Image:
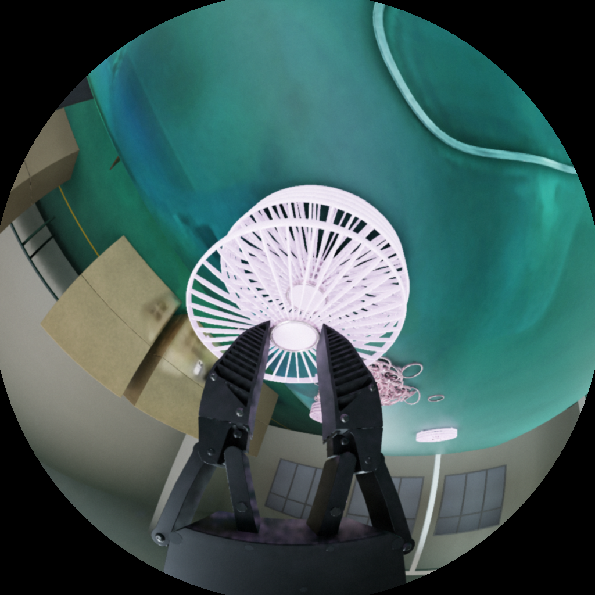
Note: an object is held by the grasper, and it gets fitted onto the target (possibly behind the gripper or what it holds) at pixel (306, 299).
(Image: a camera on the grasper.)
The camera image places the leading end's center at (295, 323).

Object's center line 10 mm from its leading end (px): (294, 335)
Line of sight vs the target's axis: 48 degrees

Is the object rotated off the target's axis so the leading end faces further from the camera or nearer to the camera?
Further
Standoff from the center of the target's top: 20.8 mm
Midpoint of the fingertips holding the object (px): (294, 335)

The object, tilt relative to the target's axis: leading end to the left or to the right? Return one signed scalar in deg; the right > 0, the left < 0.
-12
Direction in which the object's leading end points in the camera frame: [0.03, -0.65, 0.76]
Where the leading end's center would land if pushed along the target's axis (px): (303, 300)
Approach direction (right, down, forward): [0.26, -0.70, 0.67]
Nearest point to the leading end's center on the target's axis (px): (298, 322)

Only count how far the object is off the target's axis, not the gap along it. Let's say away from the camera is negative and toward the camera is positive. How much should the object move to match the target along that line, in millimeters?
+2.4 mm

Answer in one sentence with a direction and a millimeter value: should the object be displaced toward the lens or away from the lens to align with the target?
It should be displaced 2.4 mm toward the lens.
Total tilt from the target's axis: 15 degrees
